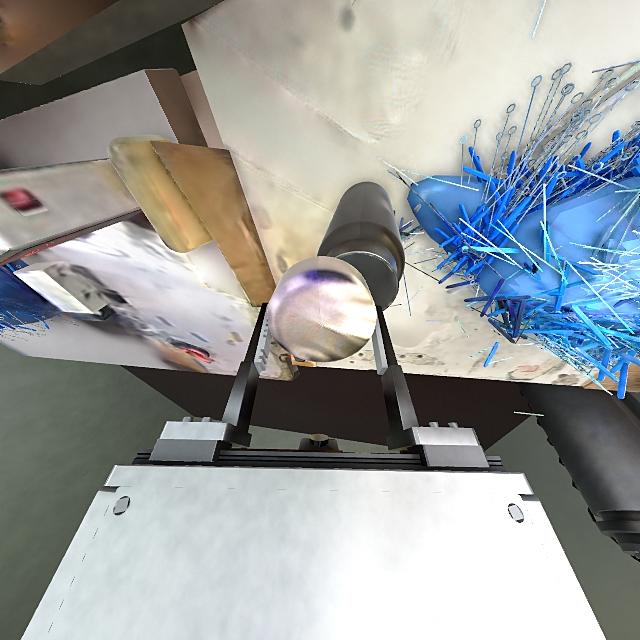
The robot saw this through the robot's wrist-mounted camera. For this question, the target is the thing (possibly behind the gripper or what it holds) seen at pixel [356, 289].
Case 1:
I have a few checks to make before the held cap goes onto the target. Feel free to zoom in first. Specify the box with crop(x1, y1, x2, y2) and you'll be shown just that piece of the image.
crop(230, 130, 500, 400)
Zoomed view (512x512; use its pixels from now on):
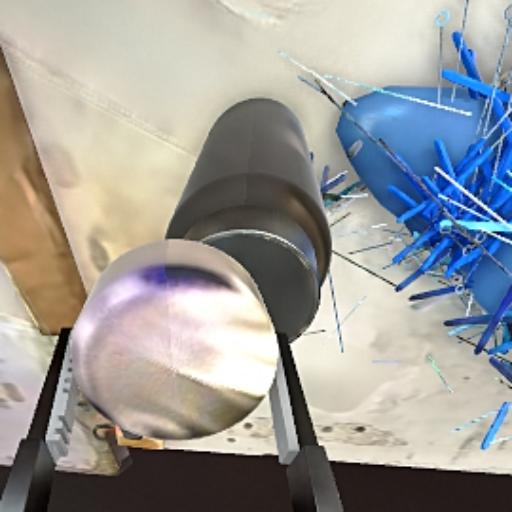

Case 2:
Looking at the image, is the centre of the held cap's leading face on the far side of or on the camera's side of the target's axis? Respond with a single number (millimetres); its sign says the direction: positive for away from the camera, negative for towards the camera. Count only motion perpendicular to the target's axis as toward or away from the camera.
8

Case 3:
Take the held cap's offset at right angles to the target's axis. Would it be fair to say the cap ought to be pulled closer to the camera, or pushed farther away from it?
pulled

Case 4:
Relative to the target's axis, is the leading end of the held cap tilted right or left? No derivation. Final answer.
Left

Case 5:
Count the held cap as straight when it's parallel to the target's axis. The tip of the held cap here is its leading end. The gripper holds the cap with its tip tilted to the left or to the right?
The tip is tilted to the left.

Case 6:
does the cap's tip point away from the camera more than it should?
yes

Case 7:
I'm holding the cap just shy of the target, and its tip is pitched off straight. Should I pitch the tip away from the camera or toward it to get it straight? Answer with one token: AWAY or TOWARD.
TOWARD

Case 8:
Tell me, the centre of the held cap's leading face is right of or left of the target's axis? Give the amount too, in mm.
23 mm left

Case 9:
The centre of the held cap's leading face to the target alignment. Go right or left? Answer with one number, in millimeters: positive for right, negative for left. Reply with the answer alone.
23
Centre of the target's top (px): [239, 302]
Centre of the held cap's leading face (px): [174, 328]
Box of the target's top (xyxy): [166, 230, 321, 358]
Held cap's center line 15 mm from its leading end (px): [173, 349]
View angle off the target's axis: 35°
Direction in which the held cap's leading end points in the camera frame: [0.03, -0.57, 0.82]
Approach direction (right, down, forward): [0.18, -0.68, 0.71]
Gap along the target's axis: 13 mm
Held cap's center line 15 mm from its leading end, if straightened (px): [167, 354]
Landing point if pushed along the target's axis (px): [180, 308]
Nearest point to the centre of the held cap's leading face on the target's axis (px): [237, 323]
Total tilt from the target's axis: 13°
